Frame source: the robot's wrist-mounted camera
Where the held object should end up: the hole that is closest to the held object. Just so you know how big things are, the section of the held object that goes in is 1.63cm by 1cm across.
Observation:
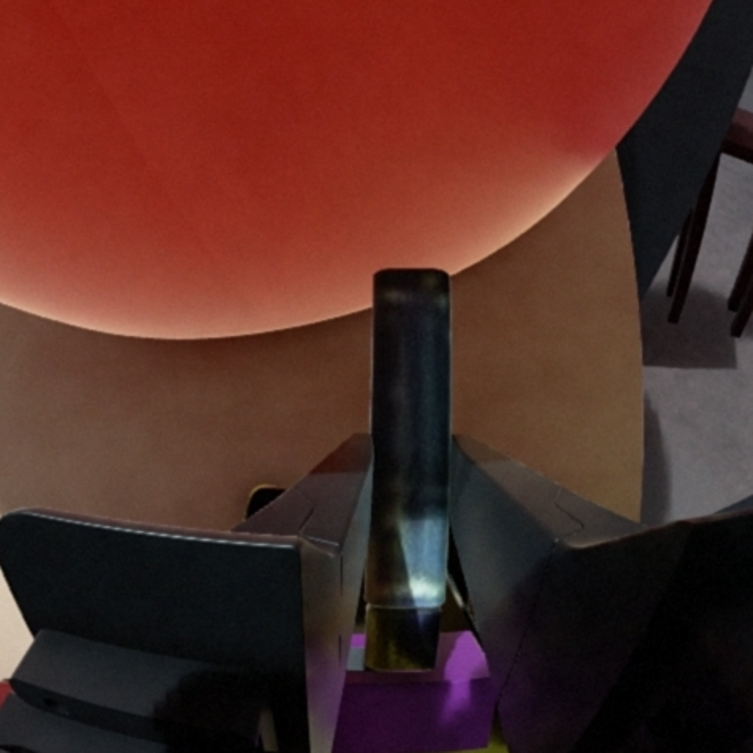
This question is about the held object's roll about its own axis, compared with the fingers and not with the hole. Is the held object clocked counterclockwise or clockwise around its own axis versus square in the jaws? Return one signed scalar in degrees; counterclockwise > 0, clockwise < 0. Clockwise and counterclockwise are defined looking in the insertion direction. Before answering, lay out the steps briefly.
Across its leading end, its midline runs from [364, 663] to [436, 665]
Square in the fingers, that would run from [364, 664] to [435, 663]
So it's rolled about 5° clockwise
Answer: -5
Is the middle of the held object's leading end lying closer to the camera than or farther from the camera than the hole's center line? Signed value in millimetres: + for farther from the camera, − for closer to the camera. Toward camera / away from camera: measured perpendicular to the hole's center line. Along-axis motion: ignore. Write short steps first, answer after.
Leading end at [400, 664], hole at [371, 658]
Gap along the axis ≈ 4.1 mm
Pushed straight in, it lands at [399, 679]
Its miss has a component of 19.2 px closer to the camera
Scale that way ≈ 1.93 px/mm
Offset = 19.2 / 1.93 = 9.9 mm
Answer: -9.9
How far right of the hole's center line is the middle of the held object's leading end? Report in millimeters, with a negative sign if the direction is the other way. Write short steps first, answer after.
Leading end at [400, 664], hole at [371, 658]
Gap along the axis ≈ 4.1 mm
Pushed straight in, it lands at [399, 679]
Its miss has a component of 29.4 px right
Scale that way ≈ 4.19 px/mm
Offset = 29.4 / 4.19 = 7.0 mm
Answer: 7.0
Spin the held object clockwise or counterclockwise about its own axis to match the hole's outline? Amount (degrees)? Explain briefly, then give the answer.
Across its leading end, its midline runs from [364, 663] to [436, 665]
Matched to the hole, that would run from [364, 664] to [435, 663]
So it's rolled about 7° clockwise
Answer: counterclockwise, 7 degrees
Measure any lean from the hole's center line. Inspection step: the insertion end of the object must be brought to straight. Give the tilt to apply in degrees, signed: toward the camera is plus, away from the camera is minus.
-3°
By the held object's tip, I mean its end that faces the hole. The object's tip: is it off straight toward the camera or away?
Toward, by 3°.
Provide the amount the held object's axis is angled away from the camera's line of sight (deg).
64 degrees
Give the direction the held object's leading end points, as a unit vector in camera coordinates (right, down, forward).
[-0.03, 0.99, -0.16]
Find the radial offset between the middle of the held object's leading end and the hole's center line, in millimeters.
12.2 mm
